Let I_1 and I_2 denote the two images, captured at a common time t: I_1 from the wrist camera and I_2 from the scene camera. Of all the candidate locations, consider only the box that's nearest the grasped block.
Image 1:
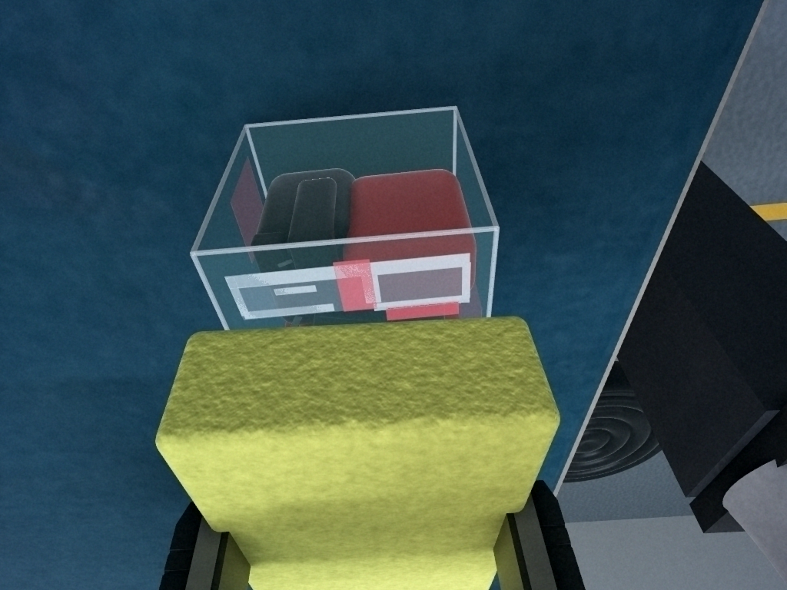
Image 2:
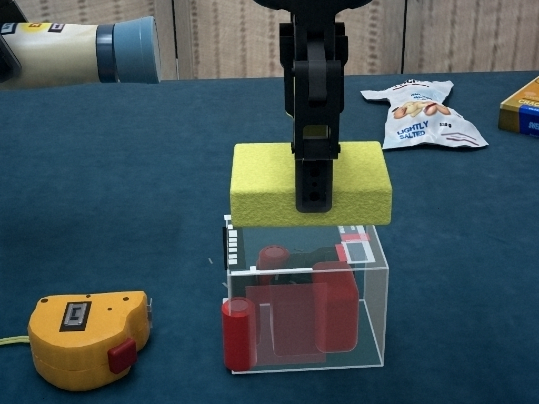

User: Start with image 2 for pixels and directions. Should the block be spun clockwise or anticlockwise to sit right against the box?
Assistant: anticlockwise
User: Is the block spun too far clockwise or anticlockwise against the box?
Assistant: clockwise
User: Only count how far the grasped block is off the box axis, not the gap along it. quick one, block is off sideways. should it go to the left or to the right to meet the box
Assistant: to the left
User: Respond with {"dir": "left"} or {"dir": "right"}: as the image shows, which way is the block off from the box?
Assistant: {"dir": "right"}
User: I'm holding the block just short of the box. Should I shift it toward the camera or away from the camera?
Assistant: I should shift it away from the camera.
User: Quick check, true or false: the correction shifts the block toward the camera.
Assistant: False
